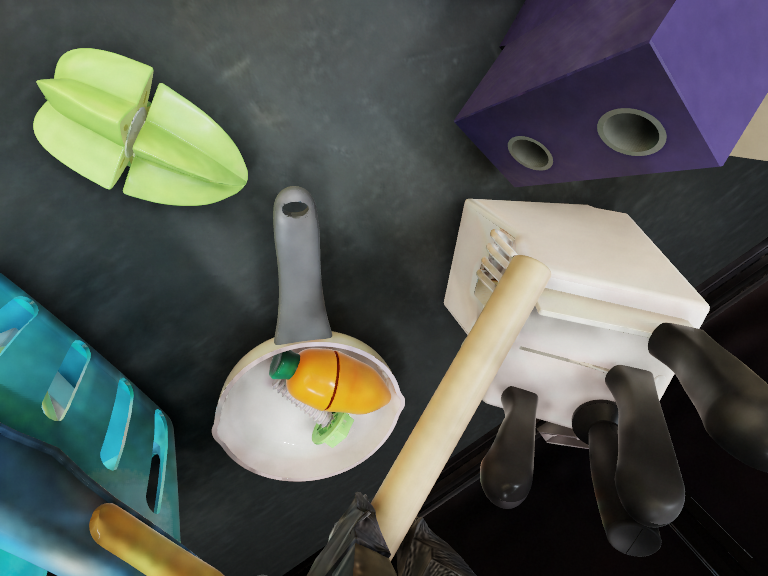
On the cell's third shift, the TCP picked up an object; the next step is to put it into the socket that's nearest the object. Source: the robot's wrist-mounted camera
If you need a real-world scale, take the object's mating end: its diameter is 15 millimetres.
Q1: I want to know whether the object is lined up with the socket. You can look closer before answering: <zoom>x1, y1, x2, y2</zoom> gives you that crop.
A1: <zoom>320, 30, 680, 390</zoom>
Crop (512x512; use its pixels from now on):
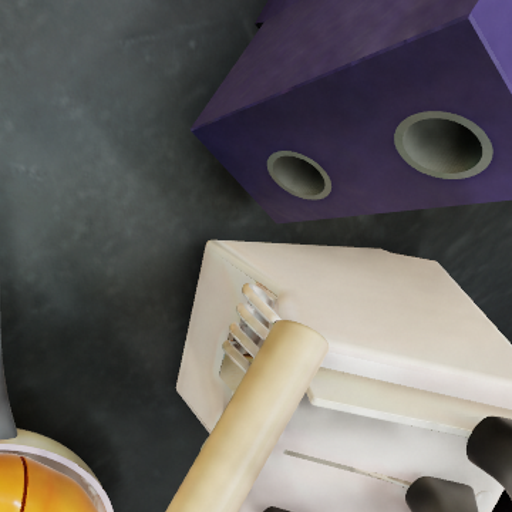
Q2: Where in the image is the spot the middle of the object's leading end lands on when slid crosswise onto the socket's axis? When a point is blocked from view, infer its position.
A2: [321, 333]
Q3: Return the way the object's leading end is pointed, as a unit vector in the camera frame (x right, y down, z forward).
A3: [0.51, -0.85, 0.10]
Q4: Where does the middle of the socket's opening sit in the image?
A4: [440, 147]
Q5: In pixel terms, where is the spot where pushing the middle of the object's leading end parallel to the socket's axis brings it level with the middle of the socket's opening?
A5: [417, 155]
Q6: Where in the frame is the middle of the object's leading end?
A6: [303, 333]
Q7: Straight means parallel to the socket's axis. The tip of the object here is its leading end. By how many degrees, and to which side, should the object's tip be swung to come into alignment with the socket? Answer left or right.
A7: 3 degrees, right
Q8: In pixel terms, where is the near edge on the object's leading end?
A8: [308, 324]
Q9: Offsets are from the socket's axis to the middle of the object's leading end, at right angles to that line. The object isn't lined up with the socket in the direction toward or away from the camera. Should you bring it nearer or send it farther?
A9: Nearer
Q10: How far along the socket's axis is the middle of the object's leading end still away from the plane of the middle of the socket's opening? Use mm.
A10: 56.8 mm
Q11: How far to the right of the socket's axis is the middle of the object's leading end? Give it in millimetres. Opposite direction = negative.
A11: -3.6
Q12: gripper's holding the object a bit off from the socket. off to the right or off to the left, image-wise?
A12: to the left
